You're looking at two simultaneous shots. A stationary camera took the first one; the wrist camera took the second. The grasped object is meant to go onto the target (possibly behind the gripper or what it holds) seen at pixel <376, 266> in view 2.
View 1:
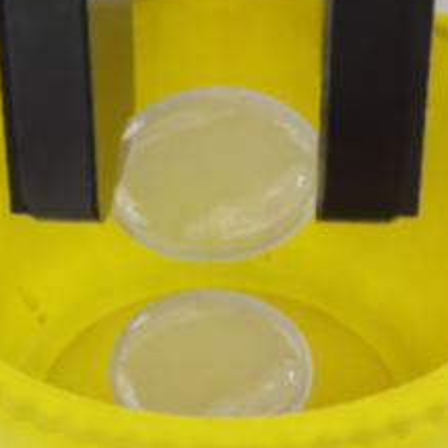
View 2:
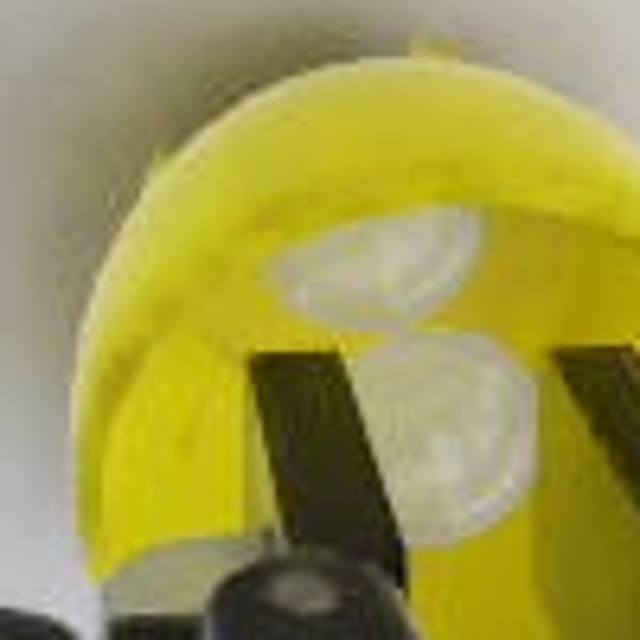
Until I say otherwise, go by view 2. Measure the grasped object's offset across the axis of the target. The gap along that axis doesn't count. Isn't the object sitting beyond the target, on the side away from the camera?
Yes
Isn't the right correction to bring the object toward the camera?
Yes
